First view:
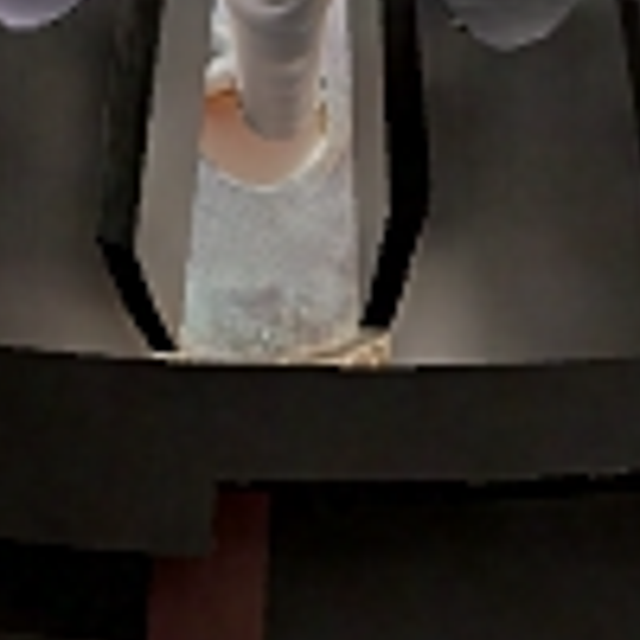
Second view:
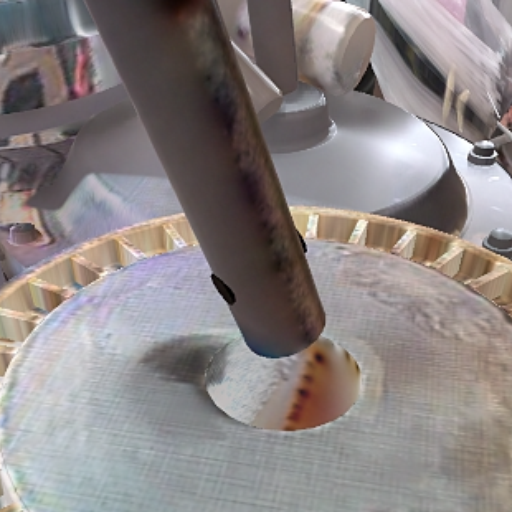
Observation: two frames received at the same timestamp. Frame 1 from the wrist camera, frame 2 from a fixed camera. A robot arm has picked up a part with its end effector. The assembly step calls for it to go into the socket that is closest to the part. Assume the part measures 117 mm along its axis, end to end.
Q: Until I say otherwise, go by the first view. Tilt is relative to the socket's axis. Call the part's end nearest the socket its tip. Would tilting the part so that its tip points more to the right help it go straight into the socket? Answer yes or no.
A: no
